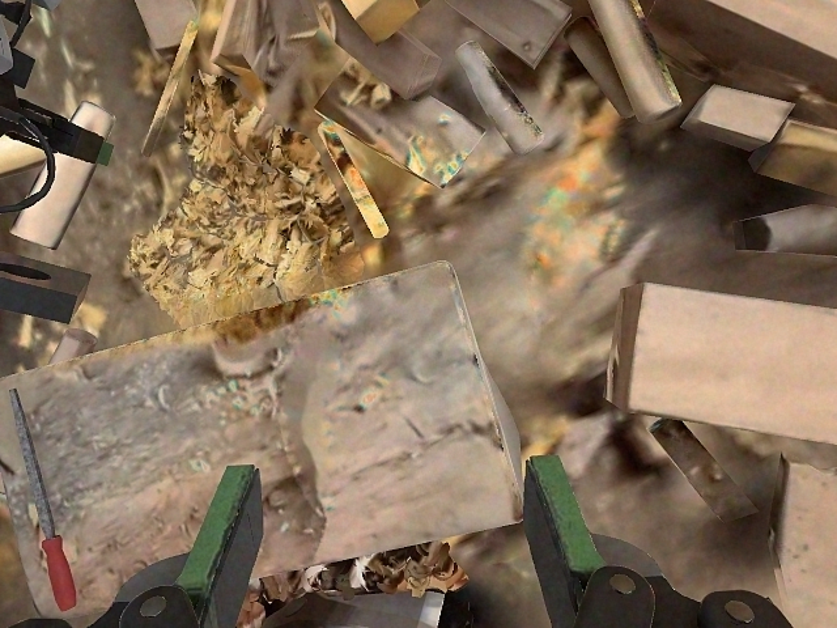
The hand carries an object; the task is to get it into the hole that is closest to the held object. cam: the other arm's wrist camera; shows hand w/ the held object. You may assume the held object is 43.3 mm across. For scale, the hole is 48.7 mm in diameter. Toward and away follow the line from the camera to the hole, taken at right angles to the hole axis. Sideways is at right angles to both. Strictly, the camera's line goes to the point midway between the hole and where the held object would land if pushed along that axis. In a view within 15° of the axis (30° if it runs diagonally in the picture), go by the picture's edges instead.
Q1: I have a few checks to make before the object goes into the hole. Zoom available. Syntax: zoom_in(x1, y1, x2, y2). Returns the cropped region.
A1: zoom_in(0, 120, 230, 350)
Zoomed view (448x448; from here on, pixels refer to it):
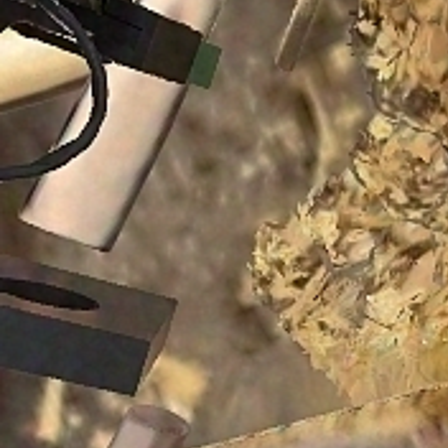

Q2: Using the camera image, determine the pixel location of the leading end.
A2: [64, 235]

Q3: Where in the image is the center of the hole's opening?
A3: [45, 294]

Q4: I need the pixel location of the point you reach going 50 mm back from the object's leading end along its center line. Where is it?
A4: [107, 148]

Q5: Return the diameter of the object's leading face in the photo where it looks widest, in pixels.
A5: 101 px

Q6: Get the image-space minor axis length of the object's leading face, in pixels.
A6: 4 px

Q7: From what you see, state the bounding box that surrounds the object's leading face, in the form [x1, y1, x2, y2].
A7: [15, 216, 110, 253]

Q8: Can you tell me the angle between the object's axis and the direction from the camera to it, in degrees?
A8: 87°

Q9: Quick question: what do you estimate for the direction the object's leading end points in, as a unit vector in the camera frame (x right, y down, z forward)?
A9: [-0.40, 0.91, -0.09]

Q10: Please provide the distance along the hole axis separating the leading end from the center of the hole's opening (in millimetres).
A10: 32 mm

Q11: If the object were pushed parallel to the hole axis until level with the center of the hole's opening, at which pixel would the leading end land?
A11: [47, 294]

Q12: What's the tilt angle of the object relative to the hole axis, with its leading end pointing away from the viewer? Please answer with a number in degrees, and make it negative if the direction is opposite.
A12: -7

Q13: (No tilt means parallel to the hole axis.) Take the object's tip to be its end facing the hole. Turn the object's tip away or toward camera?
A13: away

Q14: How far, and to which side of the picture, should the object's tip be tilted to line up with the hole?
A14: 9° to the right

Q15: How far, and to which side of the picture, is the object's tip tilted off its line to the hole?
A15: 9° to the left

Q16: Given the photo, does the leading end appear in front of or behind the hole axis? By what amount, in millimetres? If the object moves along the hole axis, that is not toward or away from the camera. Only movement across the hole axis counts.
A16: Can't tell exactly from this view: somewhere between 6 mm in front and 19 mm behind. I'd look again from closer, or from another side.
